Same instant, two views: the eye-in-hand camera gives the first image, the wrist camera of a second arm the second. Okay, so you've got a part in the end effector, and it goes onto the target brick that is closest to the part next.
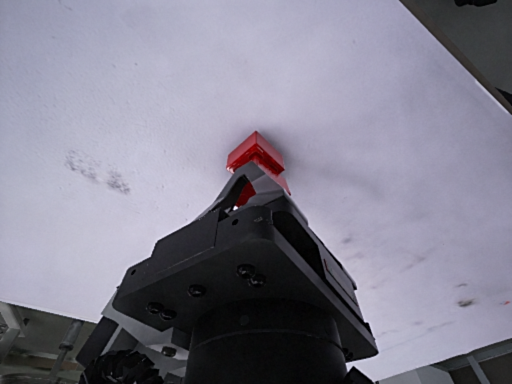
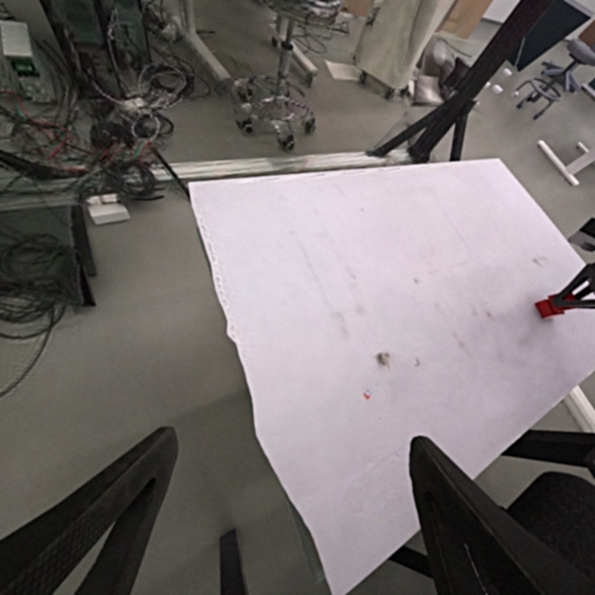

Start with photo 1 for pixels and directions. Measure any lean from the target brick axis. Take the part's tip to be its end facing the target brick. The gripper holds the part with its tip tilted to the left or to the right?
The tip is tilted to the left.
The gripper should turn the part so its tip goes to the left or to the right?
So the tip goes to the right.
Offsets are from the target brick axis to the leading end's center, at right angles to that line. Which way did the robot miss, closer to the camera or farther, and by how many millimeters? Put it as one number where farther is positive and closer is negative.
+6.7 mm
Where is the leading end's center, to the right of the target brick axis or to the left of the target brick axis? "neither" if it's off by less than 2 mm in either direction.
neither
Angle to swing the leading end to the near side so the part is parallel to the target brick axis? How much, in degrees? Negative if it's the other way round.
3
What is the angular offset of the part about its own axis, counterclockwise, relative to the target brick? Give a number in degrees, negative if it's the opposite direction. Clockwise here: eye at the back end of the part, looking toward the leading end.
3
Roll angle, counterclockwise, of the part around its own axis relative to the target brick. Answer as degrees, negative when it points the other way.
3
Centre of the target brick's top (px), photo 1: x=255, y=170
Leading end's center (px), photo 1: x=256, y=182
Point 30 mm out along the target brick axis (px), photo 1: x=255, y=197
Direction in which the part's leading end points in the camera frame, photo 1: [-0.10, -0.58, 0.81]
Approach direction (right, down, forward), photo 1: [0.00, -0.63, 0.78]
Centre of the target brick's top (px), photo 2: x=556, y=306
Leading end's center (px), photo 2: x=556, y=303
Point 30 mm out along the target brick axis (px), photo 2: x=576, y=299
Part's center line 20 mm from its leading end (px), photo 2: x=570, y=300
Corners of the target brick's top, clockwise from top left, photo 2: x=547, y=299, x=557, y=298, x=565, y=313, x=555, y=314
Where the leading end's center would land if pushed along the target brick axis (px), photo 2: x=553, y=304
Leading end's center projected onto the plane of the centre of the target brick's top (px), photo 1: x=256, y=178
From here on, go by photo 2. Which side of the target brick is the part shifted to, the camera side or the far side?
The camera side, 4.7 mm.
